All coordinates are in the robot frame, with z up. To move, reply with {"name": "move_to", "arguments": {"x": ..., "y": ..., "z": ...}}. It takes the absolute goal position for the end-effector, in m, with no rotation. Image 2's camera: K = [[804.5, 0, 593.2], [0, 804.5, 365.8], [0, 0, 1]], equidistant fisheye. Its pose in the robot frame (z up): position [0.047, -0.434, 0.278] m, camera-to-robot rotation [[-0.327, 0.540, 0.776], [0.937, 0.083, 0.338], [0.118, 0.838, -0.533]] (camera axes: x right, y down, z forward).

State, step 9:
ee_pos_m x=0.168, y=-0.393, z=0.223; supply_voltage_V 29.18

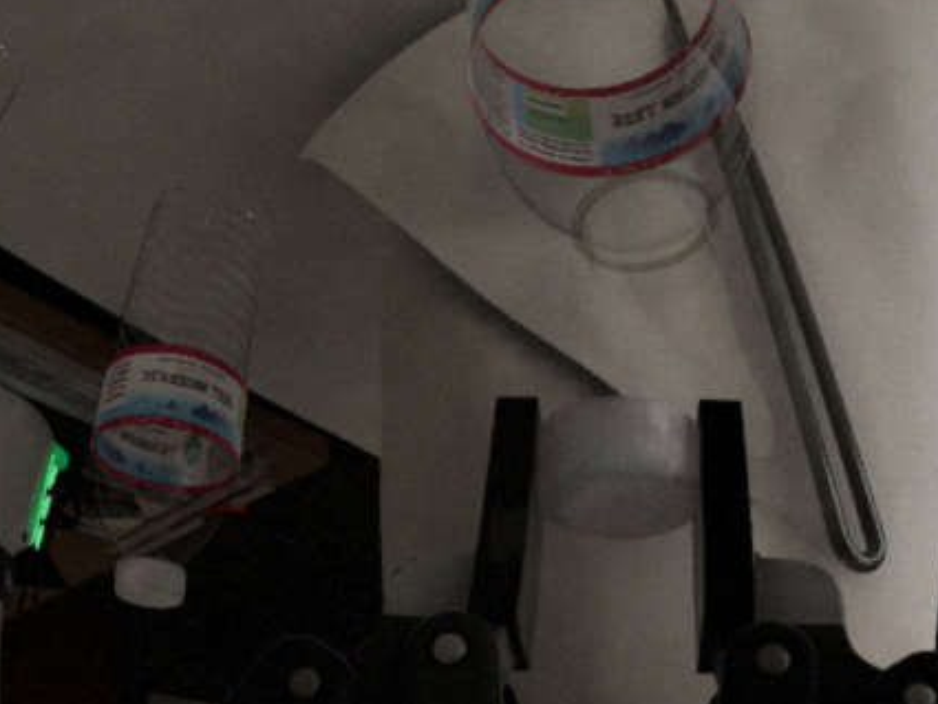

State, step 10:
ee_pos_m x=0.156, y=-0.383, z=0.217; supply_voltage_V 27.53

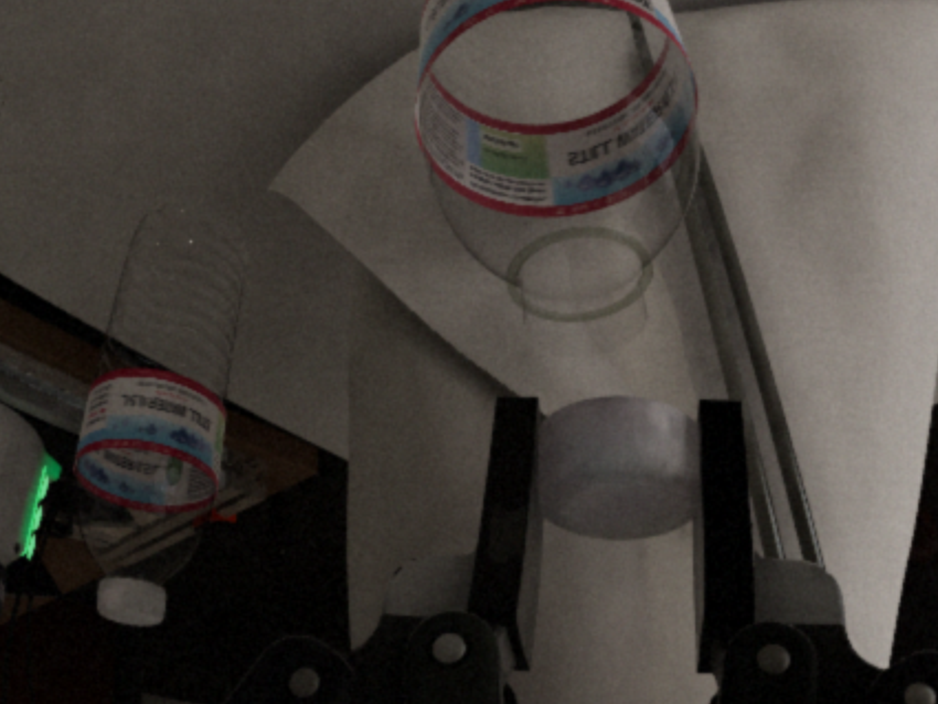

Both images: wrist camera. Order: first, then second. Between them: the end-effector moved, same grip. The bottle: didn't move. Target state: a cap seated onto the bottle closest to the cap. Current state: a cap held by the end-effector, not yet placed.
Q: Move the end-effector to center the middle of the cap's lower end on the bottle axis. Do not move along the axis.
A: {"name": "move_to", "arguments": {"x": 0.156, "y": -0.386, "z": 0.217}}
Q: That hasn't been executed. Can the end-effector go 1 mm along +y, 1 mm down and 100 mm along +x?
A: {"name": "move_to", "arguments": {"x": 0.256, "y": -0.382, "z": 0.216}}
